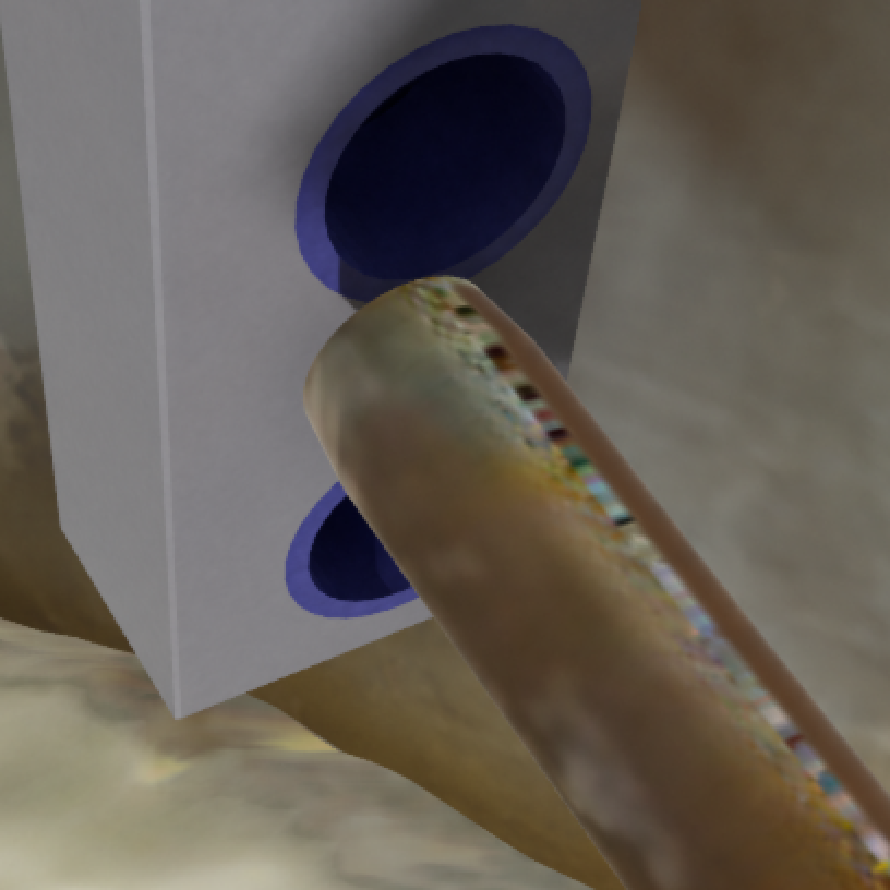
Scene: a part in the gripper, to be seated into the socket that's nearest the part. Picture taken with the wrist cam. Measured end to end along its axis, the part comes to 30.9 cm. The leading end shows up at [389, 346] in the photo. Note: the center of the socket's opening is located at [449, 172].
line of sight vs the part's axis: 57°
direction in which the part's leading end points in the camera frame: [-0.58, -0.75, 0.33]
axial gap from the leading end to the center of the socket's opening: 15 mm
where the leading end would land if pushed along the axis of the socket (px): [325, 259]
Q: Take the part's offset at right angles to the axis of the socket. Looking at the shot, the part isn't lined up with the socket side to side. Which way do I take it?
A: Right
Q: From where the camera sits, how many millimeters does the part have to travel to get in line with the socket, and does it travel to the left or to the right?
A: 18 mm, to the right
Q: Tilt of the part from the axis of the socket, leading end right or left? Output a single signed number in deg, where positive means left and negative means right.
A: 1
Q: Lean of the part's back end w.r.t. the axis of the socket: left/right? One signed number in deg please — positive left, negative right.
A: -1
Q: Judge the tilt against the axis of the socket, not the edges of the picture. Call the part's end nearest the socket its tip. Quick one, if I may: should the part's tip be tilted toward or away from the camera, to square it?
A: Away
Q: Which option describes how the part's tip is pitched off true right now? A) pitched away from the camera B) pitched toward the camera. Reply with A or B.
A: B
